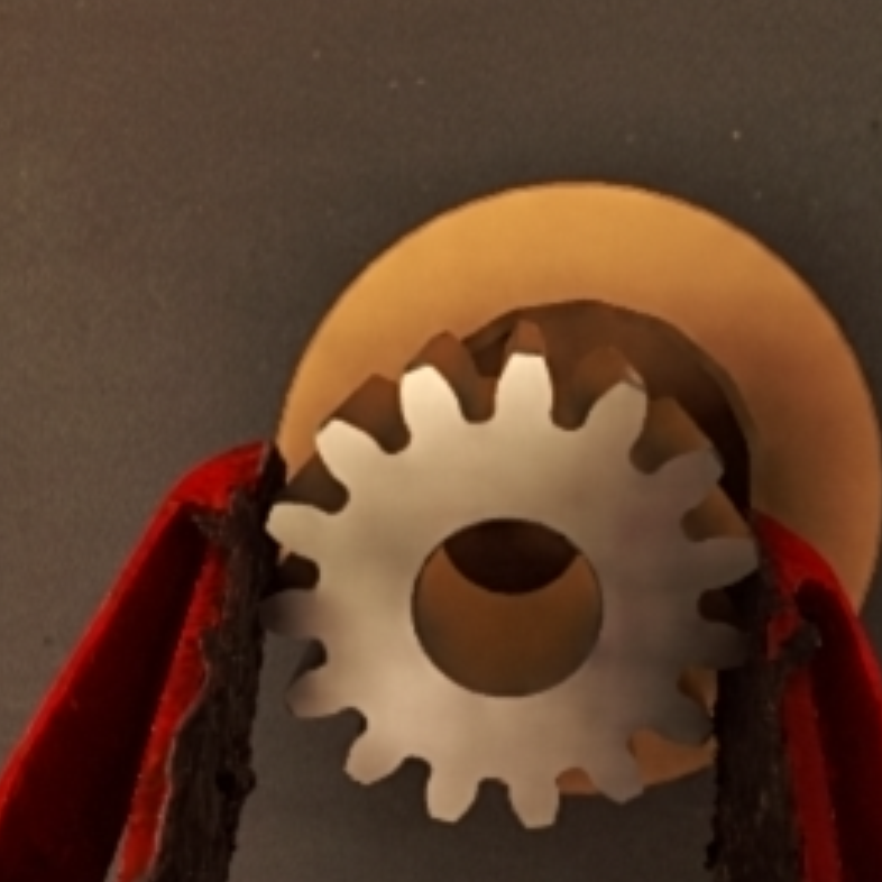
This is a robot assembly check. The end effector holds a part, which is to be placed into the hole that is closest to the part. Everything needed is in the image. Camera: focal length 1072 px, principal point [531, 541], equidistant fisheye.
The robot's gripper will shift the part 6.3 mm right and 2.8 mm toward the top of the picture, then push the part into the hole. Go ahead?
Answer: No. Swing the part's rear end 5° left and 11° toward the top of the picture, pivoting on its leading end. Then make that move, and guide it straight in.
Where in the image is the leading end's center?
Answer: [511, 525]
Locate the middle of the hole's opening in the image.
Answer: [576, 492]
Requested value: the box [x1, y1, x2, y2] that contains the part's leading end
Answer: [310, 321, 711, 708]
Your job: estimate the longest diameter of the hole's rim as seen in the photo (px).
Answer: 382
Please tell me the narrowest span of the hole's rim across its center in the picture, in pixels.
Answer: 378
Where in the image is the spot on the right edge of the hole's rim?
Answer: [769, 494]
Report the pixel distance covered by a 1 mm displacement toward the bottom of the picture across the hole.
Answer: 8.9
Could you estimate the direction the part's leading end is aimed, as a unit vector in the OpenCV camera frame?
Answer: [0.00, -0.29, 0.96]
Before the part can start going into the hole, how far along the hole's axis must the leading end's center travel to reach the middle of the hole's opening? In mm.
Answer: Can't tell exactly when looking along the axis: about 8 to 21 mm. A side view would settle it.
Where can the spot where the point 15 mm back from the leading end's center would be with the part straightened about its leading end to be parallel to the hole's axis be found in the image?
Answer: [495, 539]
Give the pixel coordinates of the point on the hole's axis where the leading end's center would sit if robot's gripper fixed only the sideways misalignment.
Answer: [572, 498]
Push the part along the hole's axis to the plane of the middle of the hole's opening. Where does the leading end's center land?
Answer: [520, 517]
